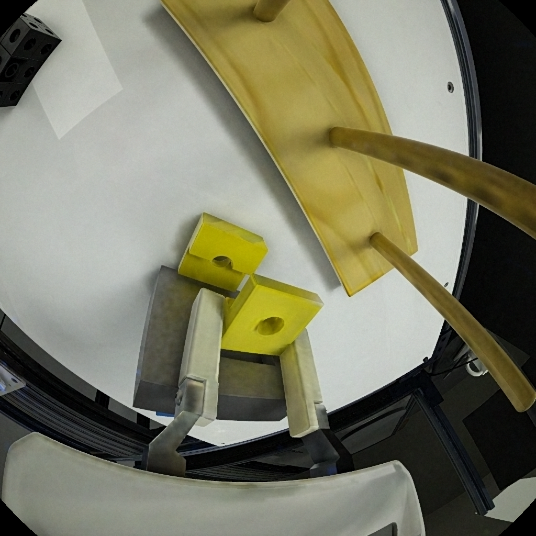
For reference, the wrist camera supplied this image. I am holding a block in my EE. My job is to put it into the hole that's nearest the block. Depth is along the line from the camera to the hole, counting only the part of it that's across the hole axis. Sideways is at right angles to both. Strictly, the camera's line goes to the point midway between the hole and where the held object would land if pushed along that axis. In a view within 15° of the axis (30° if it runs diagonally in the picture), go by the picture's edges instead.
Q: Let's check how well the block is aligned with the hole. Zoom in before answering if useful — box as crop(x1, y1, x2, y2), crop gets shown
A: crop(170, 260, 330, 420)
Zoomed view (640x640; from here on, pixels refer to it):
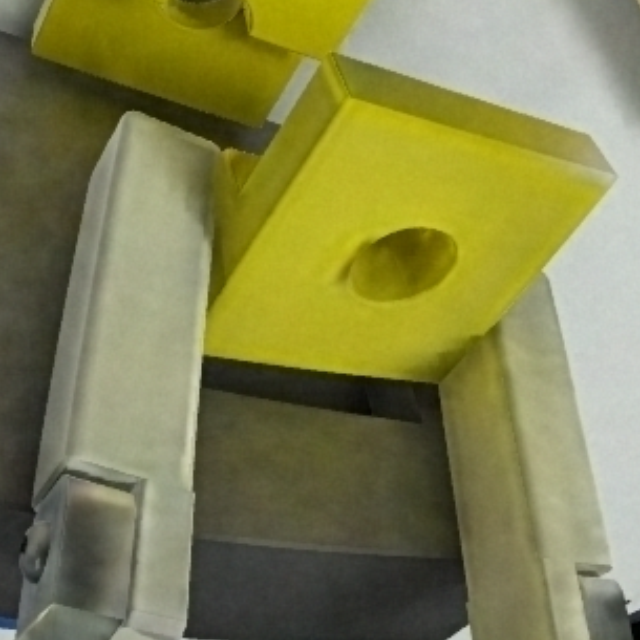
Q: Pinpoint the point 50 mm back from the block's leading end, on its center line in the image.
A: [470, 101]
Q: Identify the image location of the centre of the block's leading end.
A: [306, 324]
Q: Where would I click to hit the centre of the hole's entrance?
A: [282, 352]
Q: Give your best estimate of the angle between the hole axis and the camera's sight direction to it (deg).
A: 48°
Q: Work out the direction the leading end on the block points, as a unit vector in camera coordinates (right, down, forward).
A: [-0.51, 0.78, 0.37]
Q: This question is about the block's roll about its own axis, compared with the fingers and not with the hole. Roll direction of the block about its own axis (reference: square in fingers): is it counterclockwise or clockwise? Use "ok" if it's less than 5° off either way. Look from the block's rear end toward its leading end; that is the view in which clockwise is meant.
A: Counterclockwise
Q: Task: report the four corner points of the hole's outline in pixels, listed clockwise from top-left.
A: [137, 271], [395, 330], [423, 423], [143, 375]
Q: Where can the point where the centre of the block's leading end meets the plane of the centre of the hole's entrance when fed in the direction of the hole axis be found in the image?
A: [294, 340]
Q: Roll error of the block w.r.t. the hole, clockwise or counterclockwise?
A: Counterclockwise
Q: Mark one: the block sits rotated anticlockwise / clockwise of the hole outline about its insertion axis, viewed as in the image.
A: anticlockwise
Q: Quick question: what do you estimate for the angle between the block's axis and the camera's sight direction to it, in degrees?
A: 52°
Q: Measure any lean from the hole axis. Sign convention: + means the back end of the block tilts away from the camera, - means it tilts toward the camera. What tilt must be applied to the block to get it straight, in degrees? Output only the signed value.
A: -2
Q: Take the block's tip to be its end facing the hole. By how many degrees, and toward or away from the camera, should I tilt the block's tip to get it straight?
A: 2 degrees, away from the camera.
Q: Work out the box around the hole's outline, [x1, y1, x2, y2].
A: [137, 271, 423, 423]
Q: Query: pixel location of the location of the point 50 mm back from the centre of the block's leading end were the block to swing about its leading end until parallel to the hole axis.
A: [469, 105]
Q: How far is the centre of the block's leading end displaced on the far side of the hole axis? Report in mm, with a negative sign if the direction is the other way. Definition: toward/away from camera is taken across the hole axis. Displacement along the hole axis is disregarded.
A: +4
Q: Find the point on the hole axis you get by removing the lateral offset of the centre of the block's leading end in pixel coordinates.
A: [294, 336]
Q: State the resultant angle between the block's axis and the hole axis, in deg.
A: 2°
